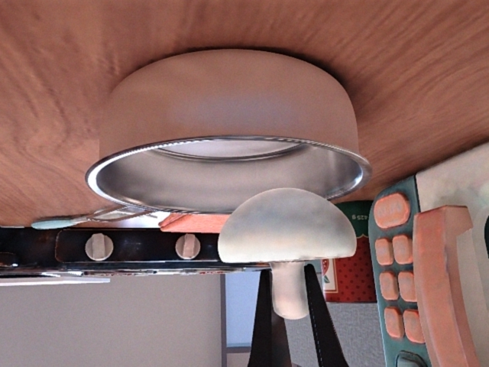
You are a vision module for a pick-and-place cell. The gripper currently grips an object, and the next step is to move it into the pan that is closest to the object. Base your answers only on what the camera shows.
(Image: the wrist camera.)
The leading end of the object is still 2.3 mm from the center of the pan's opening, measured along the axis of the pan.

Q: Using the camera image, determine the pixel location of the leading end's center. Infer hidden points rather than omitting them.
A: (282, 188)
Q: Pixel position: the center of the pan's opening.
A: (231, 189)
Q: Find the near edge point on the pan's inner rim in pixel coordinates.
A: (216, 142)
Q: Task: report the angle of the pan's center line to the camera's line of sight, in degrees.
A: 75.5°
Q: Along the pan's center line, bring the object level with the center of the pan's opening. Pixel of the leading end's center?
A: (281, 182)
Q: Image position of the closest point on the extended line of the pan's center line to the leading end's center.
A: (231, 195)
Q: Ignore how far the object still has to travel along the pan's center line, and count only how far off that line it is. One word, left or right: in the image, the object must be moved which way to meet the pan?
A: left
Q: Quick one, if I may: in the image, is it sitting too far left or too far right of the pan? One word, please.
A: right
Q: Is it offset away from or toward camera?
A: Toward
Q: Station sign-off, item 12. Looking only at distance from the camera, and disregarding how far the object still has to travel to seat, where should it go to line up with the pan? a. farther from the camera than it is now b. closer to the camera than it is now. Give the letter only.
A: a
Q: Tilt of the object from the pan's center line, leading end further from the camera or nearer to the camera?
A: nearer
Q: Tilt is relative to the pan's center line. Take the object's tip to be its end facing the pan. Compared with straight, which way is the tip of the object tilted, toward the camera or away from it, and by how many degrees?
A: Toward the camera, 5.1°
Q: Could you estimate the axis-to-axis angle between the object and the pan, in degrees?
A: 5.1°
